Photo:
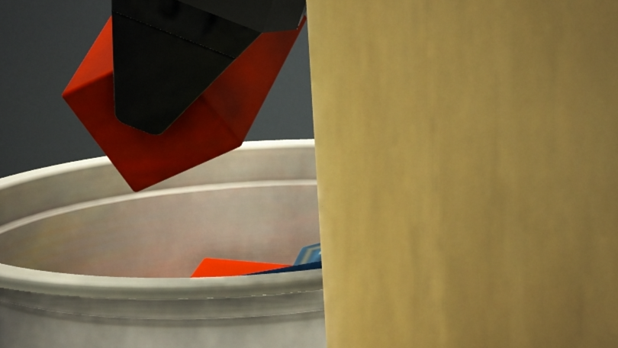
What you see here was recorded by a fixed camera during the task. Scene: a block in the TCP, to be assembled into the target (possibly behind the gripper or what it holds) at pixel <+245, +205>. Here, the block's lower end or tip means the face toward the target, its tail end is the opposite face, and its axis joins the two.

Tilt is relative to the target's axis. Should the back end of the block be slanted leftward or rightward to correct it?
It should be slanted rightward.

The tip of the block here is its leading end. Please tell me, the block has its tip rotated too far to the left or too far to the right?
Too far to the right.

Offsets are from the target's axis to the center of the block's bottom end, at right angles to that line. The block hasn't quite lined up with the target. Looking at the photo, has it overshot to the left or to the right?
It has overshot to the left.

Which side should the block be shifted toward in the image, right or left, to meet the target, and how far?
Right, 3.4 mm

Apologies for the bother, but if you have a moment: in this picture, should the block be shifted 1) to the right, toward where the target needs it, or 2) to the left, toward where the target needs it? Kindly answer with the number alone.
1

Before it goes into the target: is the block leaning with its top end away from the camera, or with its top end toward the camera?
toward

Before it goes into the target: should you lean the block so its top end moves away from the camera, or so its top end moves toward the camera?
away
